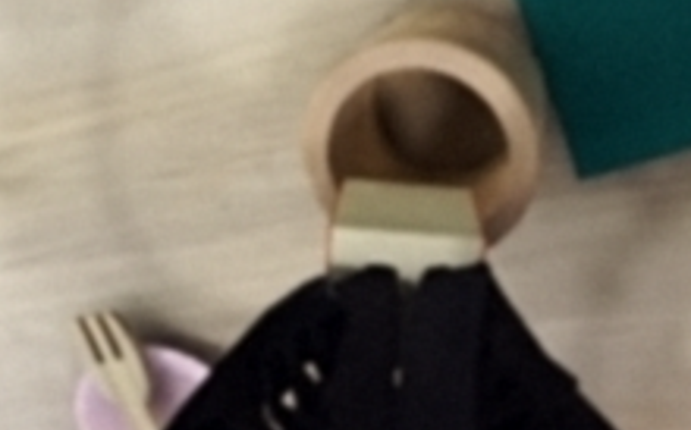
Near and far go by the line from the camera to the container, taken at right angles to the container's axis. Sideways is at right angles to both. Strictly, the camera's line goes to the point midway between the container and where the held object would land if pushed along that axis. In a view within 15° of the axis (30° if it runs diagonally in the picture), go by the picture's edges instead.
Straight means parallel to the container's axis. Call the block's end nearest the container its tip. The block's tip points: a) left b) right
a
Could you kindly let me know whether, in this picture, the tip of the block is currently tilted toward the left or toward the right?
The tip is tilted toward the left.
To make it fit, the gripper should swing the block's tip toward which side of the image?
Right
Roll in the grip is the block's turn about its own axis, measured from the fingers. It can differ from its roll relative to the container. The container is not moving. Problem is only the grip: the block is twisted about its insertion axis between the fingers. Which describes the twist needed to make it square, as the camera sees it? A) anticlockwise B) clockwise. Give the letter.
A
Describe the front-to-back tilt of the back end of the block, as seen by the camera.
Leaning toward the camera
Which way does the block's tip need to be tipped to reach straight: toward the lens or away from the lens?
Toward the lens, by 7°.
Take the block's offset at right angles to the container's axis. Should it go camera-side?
Yes.
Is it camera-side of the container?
No.
